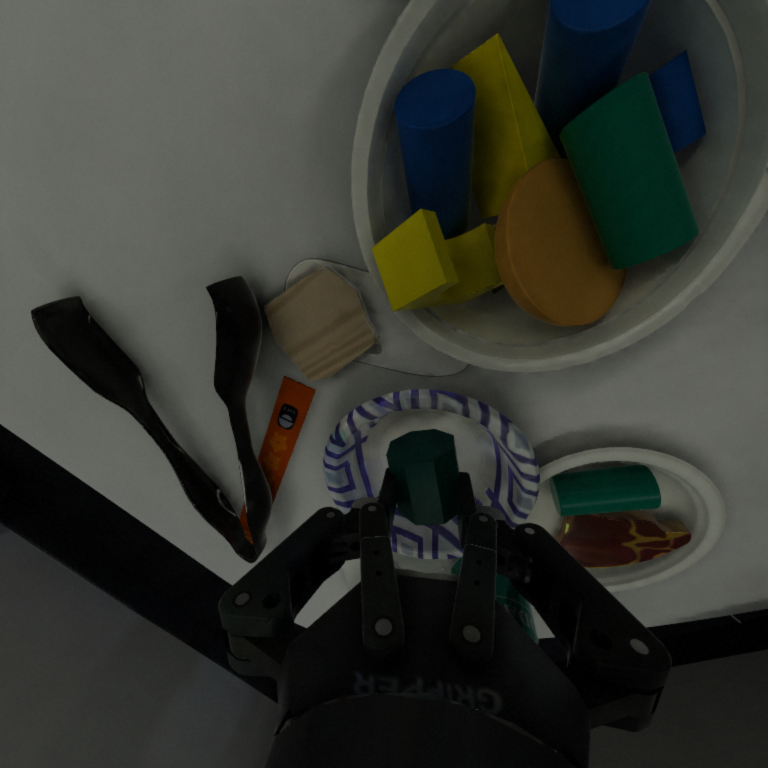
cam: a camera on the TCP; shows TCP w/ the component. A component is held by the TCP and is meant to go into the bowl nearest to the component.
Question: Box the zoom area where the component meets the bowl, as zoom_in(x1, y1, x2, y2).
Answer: zoom_in(280, 260, 680, 660)
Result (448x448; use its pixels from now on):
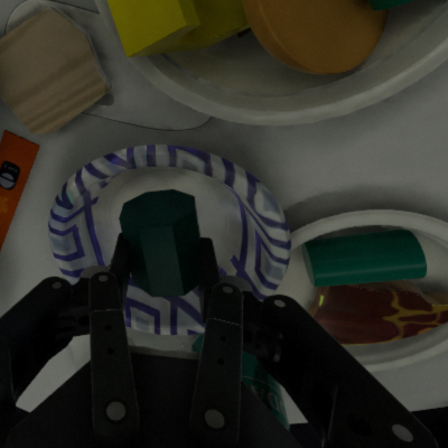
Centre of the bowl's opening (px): (162, 256)
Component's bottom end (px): (165, 221)
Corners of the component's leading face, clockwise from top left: (142, 192), (176, 188), (186, 250), (154, 252)
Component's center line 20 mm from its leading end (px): (163, 241)
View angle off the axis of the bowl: 43.8°
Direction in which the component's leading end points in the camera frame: [0.16, -0.31, 0.94]
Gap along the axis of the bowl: 5.6 mm
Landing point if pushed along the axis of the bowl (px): (165, 215)
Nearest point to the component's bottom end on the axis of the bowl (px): (161, 262)

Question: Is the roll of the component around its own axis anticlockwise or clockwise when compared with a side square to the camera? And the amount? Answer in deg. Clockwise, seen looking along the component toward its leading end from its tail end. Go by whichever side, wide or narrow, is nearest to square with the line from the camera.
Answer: 13.2° anticlockwise

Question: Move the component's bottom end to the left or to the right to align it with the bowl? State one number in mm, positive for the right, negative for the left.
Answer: -0.5

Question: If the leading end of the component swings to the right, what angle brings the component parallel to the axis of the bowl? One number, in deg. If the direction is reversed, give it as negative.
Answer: -0.5

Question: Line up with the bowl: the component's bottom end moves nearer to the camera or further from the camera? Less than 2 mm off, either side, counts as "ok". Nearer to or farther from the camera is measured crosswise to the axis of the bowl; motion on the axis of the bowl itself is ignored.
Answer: Further

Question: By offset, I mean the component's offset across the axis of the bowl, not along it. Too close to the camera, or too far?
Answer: Too close.

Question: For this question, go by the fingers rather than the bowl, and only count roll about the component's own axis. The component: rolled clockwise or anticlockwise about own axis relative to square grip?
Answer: Anticlockwise

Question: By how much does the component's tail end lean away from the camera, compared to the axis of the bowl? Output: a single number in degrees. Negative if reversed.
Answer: -8.3

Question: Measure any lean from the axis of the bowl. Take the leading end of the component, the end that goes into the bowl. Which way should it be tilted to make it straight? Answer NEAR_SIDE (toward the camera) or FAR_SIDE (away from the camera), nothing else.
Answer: NEAR_SIDE
